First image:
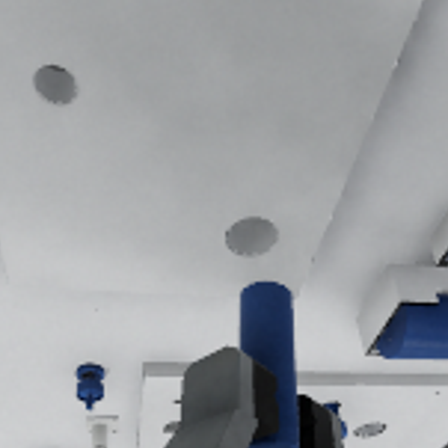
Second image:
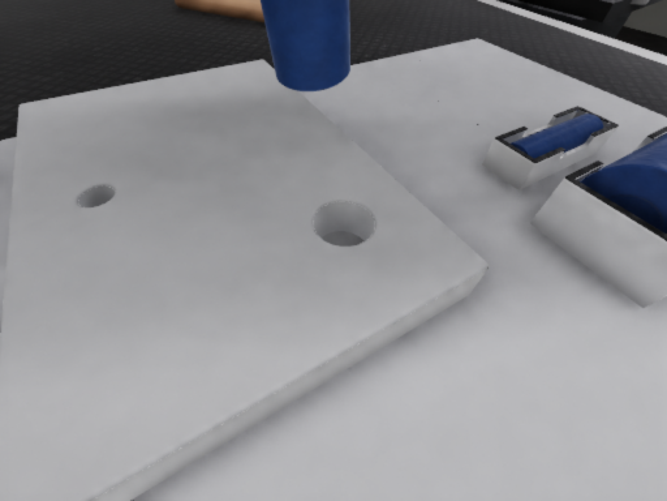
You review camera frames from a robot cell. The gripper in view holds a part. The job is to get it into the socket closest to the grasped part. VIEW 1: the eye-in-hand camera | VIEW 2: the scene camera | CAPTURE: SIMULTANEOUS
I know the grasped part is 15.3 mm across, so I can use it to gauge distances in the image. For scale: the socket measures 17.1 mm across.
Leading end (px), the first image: [266, 297]
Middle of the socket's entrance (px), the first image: [252, 238]
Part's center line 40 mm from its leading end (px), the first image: [267, 422]
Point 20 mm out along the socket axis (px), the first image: [259, 284]
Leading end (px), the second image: [313, 72]
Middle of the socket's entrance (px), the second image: [344, 220]
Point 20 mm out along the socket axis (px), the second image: [348, 159]
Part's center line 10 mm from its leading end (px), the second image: [306, 15]
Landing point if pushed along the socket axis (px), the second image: [316, 199]
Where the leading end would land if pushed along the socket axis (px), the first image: [251, 211]

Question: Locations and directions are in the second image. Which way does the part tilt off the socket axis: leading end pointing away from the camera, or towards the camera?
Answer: Away

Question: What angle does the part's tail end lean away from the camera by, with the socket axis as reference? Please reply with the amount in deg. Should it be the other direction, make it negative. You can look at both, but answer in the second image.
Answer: -5

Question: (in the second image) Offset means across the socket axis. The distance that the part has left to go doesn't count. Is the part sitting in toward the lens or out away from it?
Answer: out

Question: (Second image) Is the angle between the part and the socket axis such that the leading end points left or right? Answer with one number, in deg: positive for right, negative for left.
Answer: 5

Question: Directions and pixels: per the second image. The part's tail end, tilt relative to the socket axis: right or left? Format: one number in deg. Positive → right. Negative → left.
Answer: -5

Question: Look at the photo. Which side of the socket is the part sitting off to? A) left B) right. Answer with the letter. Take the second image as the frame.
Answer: A
